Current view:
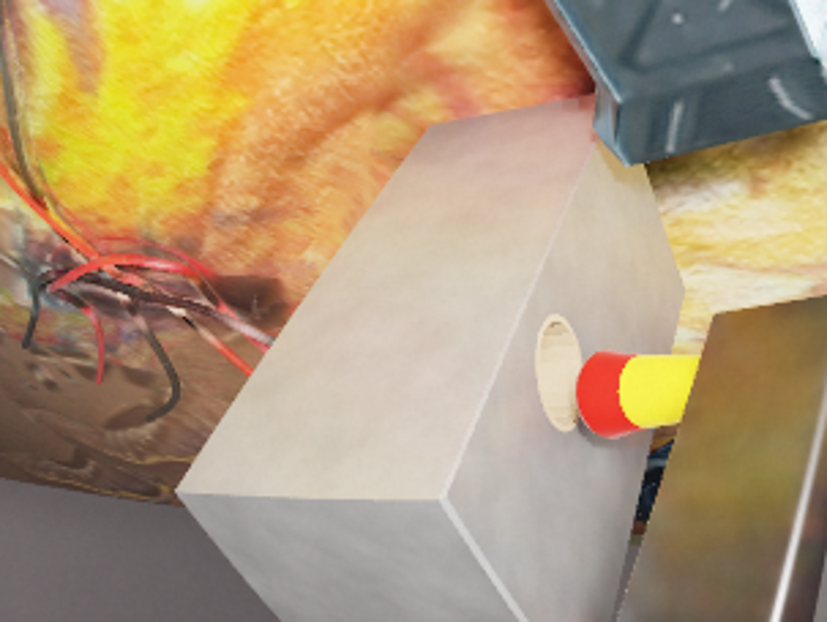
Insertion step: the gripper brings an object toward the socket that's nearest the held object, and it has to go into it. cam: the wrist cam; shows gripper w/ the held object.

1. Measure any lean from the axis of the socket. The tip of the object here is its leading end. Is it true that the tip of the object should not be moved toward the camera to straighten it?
No
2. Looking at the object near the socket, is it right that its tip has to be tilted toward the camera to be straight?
Yes
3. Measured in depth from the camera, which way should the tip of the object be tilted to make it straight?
Toward the camera
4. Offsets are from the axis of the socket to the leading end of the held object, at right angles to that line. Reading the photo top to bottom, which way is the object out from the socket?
Toward the bottom
